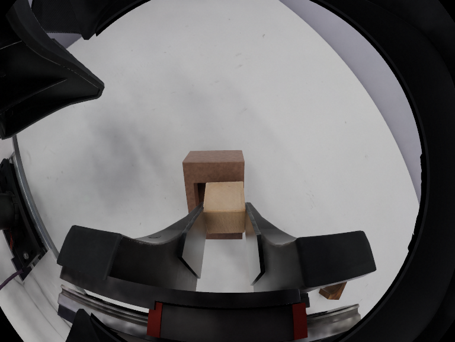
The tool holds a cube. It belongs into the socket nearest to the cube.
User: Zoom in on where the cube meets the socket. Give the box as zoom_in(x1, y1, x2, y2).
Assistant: zoom_in(170, 150, 290, 270)
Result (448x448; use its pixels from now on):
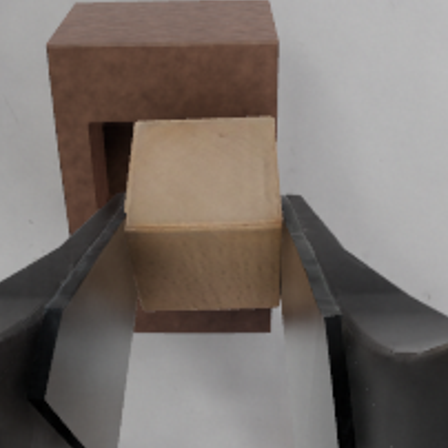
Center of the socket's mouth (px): (156, 178)
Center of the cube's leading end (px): (207, 164)
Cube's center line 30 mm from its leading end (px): (206, 272)
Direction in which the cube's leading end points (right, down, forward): [0.00, -0.65, 0.76]
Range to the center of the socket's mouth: 17.7 cm
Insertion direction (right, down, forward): [0.01, -0.37, 0.93]
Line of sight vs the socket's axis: 30.5°
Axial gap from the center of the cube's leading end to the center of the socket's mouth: 11.0 mm
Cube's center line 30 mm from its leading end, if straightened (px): (204, 238)
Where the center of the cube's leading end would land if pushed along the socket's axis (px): (208, 142)

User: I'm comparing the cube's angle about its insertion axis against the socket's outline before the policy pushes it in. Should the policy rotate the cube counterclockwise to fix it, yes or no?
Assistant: No.

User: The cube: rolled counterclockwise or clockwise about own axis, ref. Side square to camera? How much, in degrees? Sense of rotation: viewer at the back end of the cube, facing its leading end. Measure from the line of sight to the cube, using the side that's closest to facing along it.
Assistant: Counterclockwise, 3.9°

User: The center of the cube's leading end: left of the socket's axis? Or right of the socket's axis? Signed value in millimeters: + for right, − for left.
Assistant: 12.0

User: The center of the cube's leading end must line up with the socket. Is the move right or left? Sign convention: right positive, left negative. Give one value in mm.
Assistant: -12.0

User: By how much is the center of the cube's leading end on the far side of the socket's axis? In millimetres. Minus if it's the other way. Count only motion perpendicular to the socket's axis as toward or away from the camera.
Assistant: -11.8

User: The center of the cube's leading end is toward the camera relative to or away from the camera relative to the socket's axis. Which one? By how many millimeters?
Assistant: Toward, 11.8 mm

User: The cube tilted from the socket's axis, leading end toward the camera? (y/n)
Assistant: Yes

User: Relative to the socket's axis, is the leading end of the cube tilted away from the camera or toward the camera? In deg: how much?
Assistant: Toward, 18.4°

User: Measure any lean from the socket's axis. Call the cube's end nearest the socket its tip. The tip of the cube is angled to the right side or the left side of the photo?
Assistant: It is angled to the left side.

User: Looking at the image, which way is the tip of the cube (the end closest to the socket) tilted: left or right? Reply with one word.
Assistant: left
